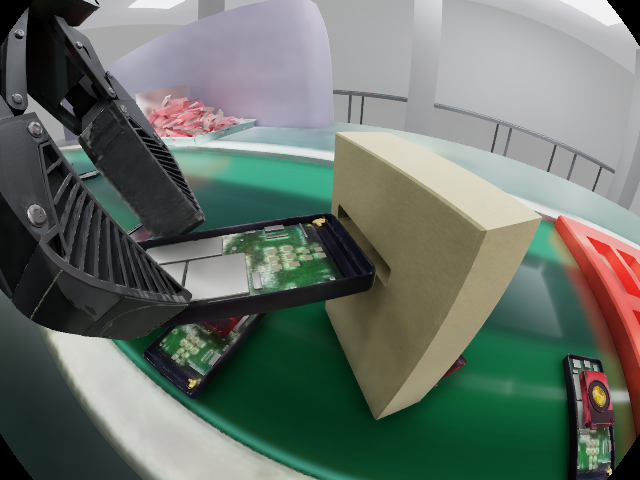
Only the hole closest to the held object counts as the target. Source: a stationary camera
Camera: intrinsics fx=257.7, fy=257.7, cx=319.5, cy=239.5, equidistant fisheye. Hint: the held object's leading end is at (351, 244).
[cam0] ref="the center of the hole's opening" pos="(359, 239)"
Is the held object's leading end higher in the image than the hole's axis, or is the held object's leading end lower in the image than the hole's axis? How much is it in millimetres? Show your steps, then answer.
Leading end at (351, 244), hole at (359, 239)
Gap along the axis ≈ 3.3 mm
Pushed straight in, it lands at (358, 243)
Its miss has a component of 3.9 px toward the bottom of the picture
Scale that way ≈ 2.34 px/mm
Offset = 3.9 / 2.34 = 1.7 mm
Answer: Lower, 1.7 mm
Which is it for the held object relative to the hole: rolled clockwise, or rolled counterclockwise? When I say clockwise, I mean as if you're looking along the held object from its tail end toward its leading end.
Counterclockwise
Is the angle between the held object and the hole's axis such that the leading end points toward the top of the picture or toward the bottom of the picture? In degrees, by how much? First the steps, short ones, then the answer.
Leading end at (351, 244)
50 mm back along its center line: (232, 265)
If it were straight, that would be at (231, 264)
The difference has a component of 0.6 px toward the bottom of the picture
At about 2.57 px/mm, that's 0.6 / 2.57 = 0.2 mm
Its tail end leans asin(0.2 / 50) = 0° that way
Answer: 0°
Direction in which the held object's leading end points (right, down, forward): [0.95, -0.15, 0.26]
